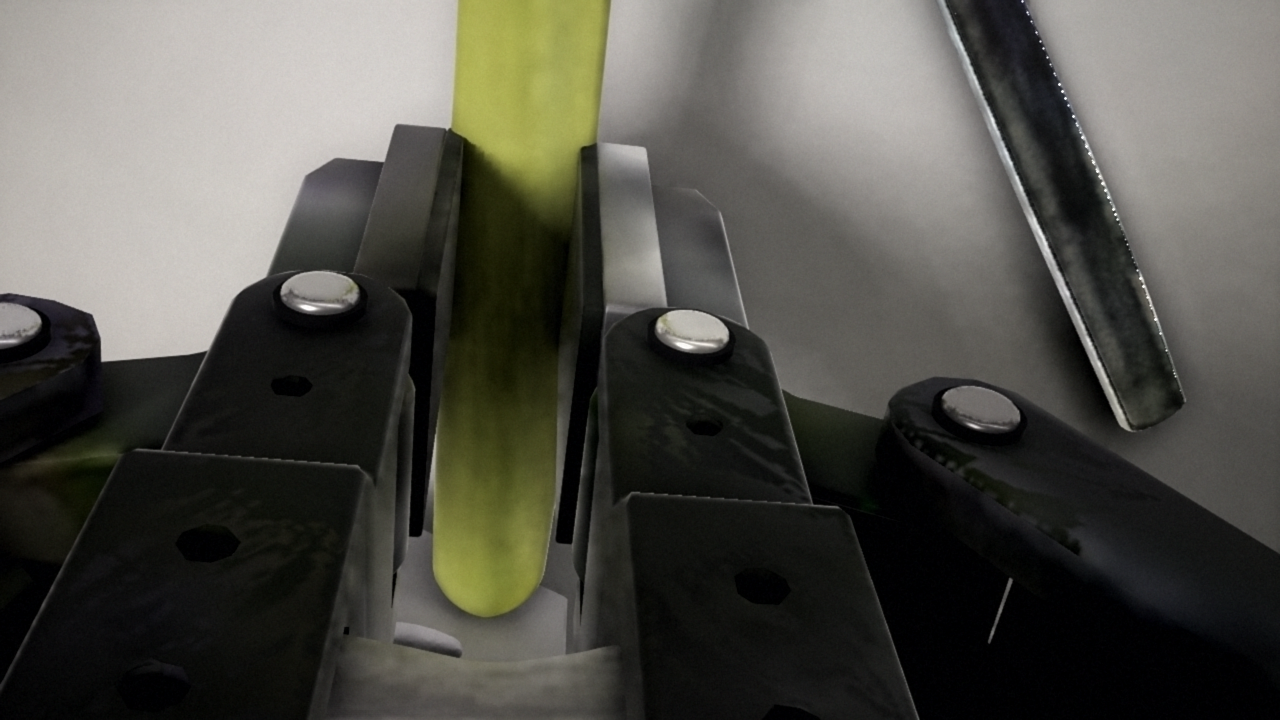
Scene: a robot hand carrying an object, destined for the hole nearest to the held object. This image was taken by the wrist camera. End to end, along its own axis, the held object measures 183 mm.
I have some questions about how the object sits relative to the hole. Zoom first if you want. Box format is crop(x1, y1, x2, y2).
crop(130, 160, 690, 720)
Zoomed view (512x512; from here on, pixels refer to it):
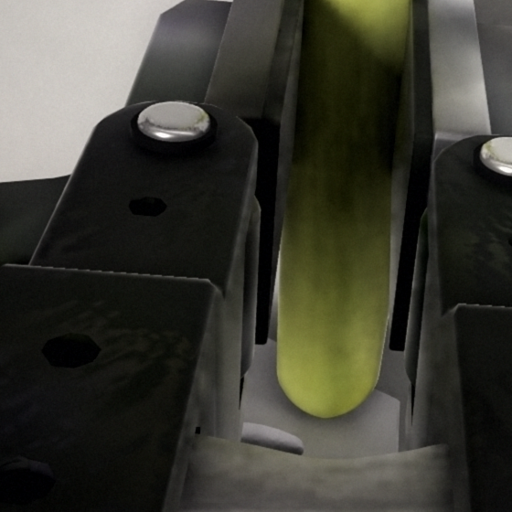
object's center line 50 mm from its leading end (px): (354, 47)
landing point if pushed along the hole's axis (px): (325, 405)

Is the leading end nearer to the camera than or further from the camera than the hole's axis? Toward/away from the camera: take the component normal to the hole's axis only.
further

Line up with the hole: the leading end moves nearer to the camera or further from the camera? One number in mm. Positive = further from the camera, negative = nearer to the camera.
-7.9
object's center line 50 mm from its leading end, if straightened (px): (357, 45)
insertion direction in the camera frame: [-0.13, 0.86, 0.50]
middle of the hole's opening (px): (240, 445)

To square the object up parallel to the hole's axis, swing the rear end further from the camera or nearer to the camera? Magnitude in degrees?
further, 0.8°

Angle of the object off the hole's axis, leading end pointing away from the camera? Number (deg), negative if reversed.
0.8

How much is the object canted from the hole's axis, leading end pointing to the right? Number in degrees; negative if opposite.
0.4
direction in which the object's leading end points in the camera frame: [-0.12, 0.85, 0.51]
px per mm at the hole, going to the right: 8.3
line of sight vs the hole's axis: 47.1°
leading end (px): (325, 400)
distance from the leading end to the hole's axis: 12.9 mm
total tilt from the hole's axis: 0.9°
